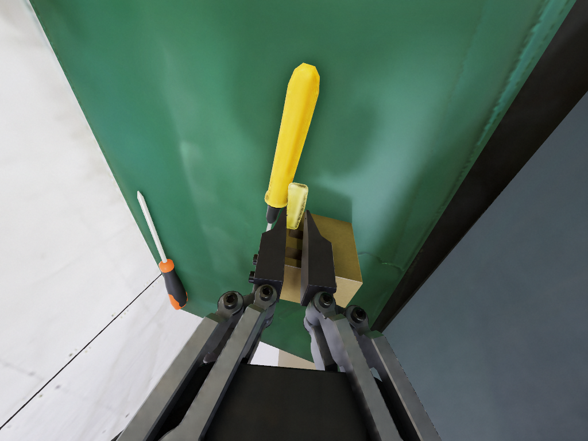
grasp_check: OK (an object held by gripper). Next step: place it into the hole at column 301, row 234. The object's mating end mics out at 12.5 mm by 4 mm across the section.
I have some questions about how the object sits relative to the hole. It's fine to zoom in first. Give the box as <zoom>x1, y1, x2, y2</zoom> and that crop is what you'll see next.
<zoom>240, 160, 340, 260</zoom>
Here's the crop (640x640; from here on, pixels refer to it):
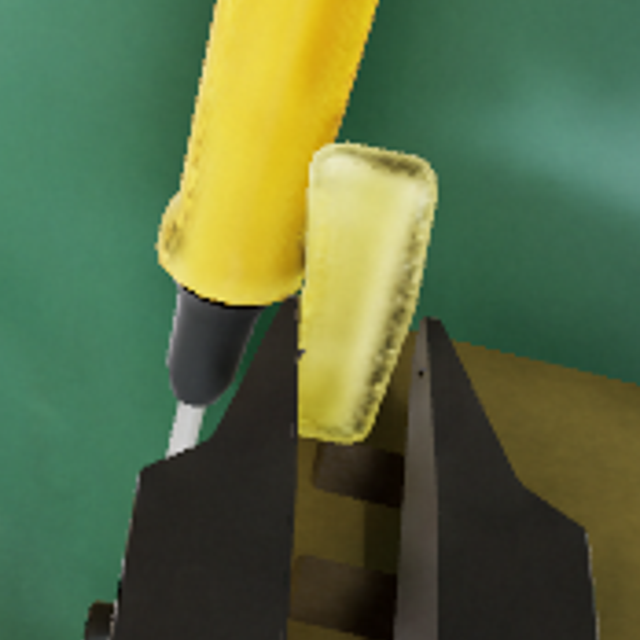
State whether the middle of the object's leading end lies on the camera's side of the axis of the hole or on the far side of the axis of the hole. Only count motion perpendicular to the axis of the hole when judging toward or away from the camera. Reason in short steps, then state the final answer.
Leading end at (317, 430), hole at (390, 478)
Gap along the axis ≈ 0.9 mm
Pushed straight in, it lands at (315, 436)
Its miss has a component of 19.7 px away from the camera
Scale that way ≈ 5.87 px/mm
Offset = 19.7 / 5.87 = 3.4 mm
Answer: far side
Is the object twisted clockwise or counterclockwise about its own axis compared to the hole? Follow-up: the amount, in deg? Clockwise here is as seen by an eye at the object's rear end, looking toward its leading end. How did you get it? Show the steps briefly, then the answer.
Across its leading end, its midline runs from (271, 424) to (362, 437)
Matched to the hole, that would run from (271, 420) to (362, 441)
So it's rolled about 8° counterclockwise
Answer: counterclockwise, 8°
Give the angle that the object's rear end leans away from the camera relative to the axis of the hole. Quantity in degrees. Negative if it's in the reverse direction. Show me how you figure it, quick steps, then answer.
If it were straight, the object would be seen about 50° from end-on
It's seen about 50° from end-on
Its rear end leans 50 - 50 = 0°
Answer: 0
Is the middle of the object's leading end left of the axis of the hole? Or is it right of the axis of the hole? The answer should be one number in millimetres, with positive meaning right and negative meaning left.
-9.4
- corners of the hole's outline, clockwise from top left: (319, 434), (469, 470), (466, 524), (308, 487)
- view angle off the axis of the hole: 49°
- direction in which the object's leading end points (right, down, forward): [-0.21, 0.76, 0.61]
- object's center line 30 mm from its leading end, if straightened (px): (376, 203)
